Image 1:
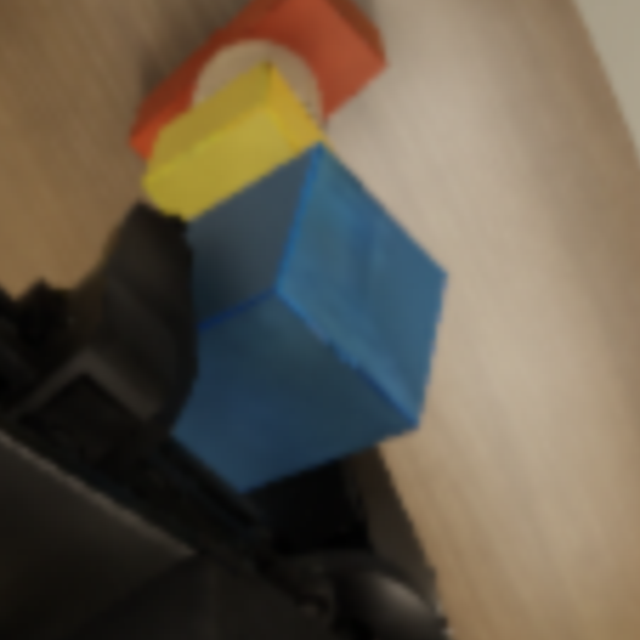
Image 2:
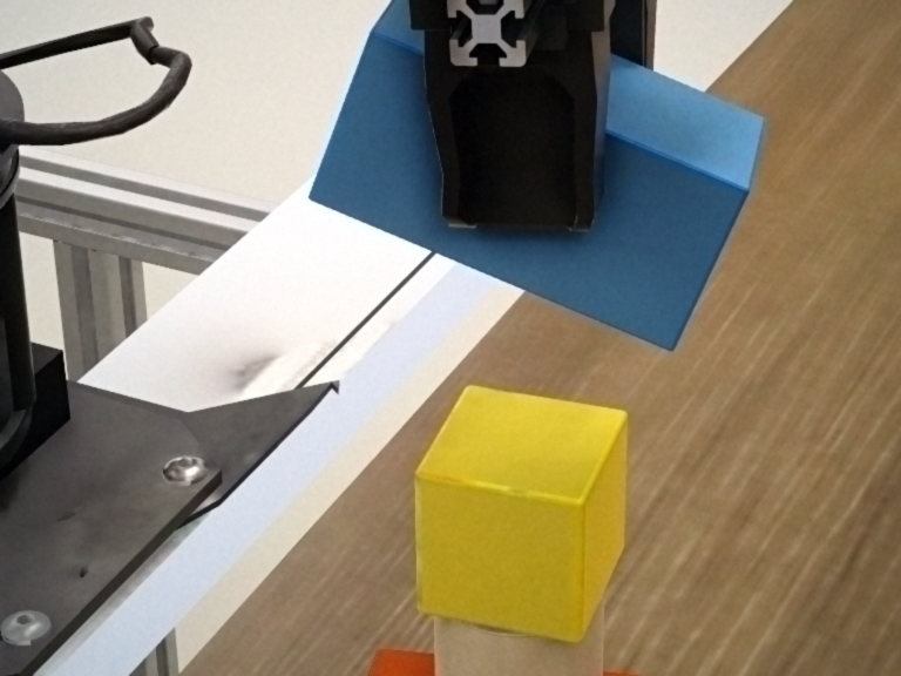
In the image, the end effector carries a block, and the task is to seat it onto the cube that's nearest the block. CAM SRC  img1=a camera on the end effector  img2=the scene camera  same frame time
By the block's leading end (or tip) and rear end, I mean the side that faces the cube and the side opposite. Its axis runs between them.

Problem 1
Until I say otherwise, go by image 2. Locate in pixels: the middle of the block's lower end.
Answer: (507, 237)

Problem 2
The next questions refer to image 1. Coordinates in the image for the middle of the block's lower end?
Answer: (240, 286)

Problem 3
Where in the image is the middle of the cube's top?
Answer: (244, 202)

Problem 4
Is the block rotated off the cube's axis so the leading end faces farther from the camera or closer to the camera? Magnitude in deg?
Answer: 18° closer

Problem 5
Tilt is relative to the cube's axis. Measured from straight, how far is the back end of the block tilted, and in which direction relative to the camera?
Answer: 18°, away from the camera

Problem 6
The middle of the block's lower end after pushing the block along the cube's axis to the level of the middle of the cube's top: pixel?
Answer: (251, 190)

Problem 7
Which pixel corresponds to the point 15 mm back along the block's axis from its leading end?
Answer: (215, 354)

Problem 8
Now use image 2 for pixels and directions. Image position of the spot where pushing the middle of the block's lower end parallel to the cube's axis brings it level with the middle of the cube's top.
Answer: (507, 442)

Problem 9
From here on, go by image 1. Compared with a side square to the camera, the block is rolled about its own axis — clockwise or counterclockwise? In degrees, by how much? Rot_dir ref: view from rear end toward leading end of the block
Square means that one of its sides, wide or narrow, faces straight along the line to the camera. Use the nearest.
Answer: 32° clockwise

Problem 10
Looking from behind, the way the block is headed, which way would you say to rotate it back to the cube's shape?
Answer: Clockwise.

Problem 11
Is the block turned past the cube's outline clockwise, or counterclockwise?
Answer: counterclockwise

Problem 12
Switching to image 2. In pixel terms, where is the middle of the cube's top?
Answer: (523, 440)

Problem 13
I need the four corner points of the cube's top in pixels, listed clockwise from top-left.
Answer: (464, 381), (631, 408), (586, 504), (410, 474)

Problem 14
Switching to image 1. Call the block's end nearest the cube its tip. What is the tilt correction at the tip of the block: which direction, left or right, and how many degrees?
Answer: Left, 10°

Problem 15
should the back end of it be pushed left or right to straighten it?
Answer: right

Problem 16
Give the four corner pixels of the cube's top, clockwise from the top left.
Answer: (136, 184), (263, 99), (351, 219), (226, 296)

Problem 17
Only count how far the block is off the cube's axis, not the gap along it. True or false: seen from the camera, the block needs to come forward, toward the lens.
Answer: False

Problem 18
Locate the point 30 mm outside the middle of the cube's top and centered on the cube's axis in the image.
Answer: (235, 274)

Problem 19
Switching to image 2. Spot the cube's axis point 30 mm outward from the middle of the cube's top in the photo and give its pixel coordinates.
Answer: (524, 285)

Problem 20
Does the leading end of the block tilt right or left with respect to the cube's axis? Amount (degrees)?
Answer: 20° left

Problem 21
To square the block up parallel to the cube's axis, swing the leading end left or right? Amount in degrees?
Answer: 20° right

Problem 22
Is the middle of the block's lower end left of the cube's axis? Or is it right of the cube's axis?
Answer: Left

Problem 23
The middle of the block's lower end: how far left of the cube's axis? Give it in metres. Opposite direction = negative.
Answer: 0.0028

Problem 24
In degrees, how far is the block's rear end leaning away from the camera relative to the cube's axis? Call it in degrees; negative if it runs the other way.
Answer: 1
